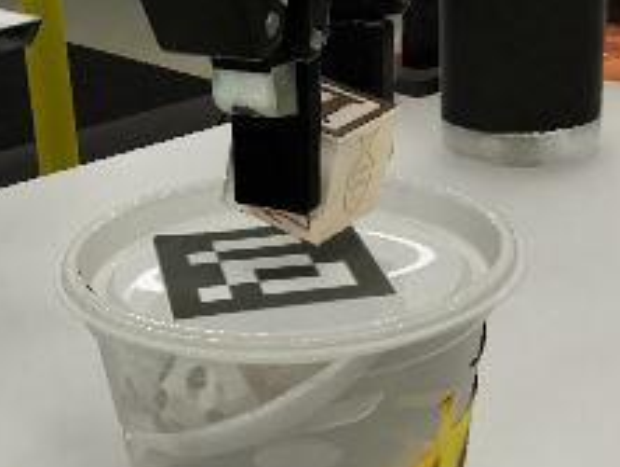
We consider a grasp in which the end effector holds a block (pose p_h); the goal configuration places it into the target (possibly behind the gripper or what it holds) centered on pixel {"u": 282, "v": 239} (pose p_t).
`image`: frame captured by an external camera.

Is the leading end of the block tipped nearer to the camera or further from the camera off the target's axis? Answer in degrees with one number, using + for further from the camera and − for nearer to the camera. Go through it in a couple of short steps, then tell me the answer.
If it were straight, the block would be seen about 70° from end-on
It's seen about 63° from end-on
Its back end leans 70 - 63 = 7° nearer to the camera, so its leading end points further from the camera
So: 7

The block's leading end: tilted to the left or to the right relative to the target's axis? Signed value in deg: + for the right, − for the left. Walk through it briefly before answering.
Leading end at (299,206)
10 mm back along its center line: (306,171)
If it were straight, that would be at (297,169)
The difference has a component of 8.2 px to the right
At about 4.0 px/mm, that's 8.2 / 4.0 = 2.0 mm
Its back end leans asin(2.0 / 10) = 12° that way, so its leading end points to the left
So: -12

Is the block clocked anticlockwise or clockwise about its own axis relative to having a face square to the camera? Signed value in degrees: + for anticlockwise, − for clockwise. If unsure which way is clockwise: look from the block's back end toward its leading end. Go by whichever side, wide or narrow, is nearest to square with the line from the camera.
-28

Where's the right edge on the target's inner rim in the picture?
(498,228)

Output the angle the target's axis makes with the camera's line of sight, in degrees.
68 degrees

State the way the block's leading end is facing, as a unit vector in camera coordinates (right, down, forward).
[-0.08, 0.84, 0.53]

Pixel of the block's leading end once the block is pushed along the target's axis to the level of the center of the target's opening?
(300,239)

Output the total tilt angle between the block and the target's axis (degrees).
14 degrees
